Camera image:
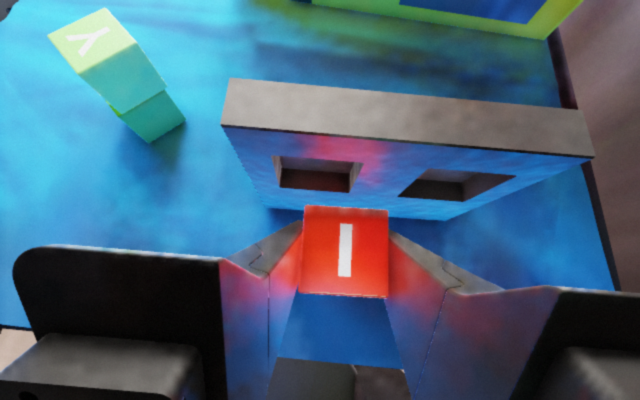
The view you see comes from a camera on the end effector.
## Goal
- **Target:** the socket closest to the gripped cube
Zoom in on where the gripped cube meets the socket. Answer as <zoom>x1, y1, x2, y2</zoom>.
<zoom>200, 10, 500, 310</zoom>
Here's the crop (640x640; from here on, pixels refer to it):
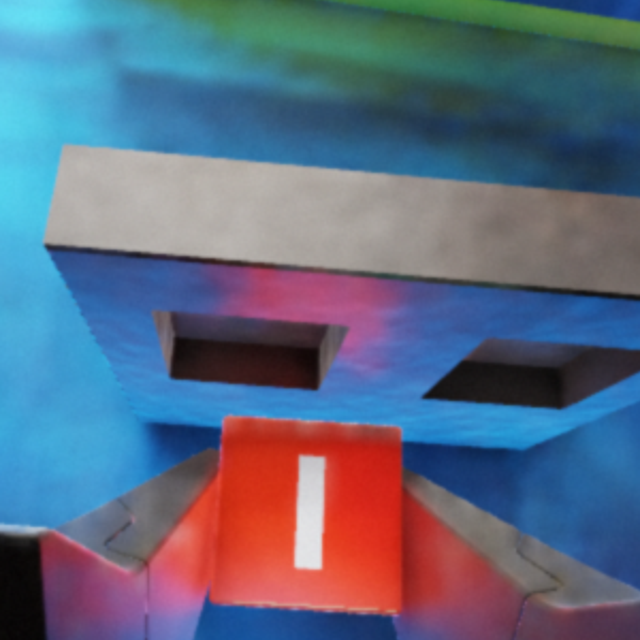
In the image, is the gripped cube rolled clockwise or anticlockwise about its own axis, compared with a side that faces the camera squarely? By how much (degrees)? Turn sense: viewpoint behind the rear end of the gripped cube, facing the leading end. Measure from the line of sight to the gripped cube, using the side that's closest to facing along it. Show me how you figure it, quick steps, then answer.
Across its leading end, its midline runs from [226, 430] to [381, 440]
Square to the camera, that would run from [226, 431] to [382, 438]
So it's rolled about 5° clockwise
So: 5° clockwise
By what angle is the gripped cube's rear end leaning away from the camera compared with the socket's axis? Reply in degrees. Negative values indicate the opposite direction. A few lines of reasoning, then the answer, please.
If it were straight, the gripped cube would be seen about 75° from end-on
It's seen about 80° from end-on
Its rear end leans 80 - 75 = 5° further from the camera, so its leading end points nearer to the camera
So: 5
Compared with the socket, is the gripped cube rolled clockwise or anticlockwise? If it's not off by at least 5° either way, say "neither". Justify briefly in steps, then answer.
Across its leading end, its midline runs from [226, 430] to [381, 440]
Matched to the socket, that would run from [226, 429] to [380, 440]
So it's rolled about 2° anticlockwise
So: neither
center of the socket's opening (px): [247, 356]
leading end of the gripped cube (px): [303, 435]
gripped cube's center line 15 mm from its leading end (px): [300, 514]
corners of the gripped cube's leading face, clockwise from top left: [222, 413], [403, 425], [365, 451], [228, 442]
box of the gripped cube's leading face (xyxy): [222, 413, 403, 451]
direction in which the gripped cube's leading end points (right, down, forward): [0.06, -0.97, 0.23]
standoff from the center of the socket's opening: 15.5 mm
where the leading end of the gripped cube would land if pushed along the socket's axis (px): [306, 360]
